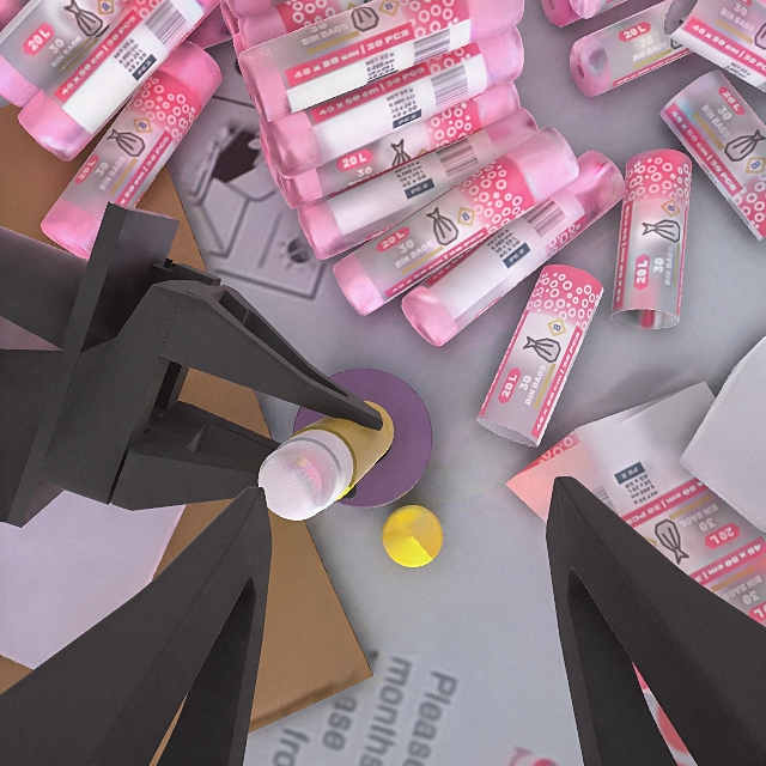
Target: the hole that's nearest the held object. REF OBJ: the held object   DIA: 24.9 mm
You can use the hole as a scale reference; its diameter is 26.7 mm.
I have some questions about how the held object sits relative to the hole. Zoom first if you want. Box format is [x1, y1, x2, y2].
[250, 270, 450, 470]
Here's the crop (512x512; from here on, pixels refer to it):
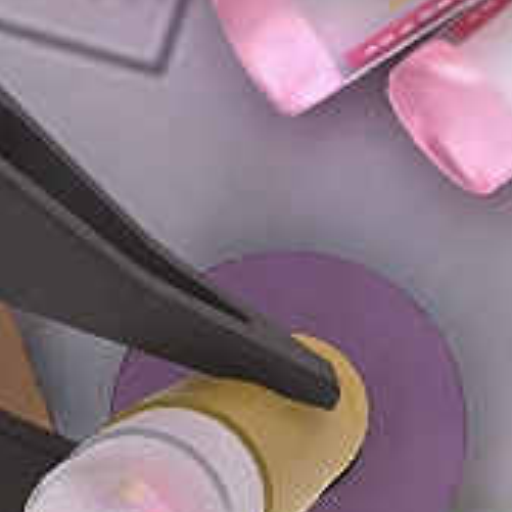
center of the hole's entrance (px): [287, 424]
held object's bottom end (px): [293, 409]
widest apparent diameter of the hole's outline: 155 px
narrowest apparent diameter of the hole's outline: 152 px
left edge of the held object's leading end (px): [218, 407]
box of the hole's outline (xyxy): [210, 348, 364, 502]
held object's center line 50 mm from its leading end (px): [212, 470]
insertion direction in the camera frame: [0.03, 0.19, 0.98]
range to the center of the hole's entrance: 29.3 cm
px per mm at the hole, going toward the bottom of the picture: 5.8
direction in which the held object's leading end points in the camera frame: [0.19, -0.09, 0.98]
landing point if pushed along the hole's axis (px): [299, 421]
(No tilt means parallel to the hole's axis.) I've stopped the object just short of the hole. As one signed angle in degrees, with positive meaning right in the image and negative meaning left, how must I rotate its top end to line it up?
9°
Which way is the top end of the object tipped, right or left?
It's tipped left.
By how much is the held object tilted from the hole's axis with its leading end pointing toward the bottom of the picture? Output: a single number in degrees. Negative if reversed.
-16
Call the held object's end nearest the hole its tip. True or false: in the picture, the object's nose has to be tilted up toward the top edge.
False
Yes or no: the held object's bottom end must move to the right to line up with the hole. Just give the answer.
no
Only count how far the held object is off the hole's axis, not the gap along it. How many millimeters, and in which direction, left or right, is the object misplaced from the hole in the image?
2.0 mm, right
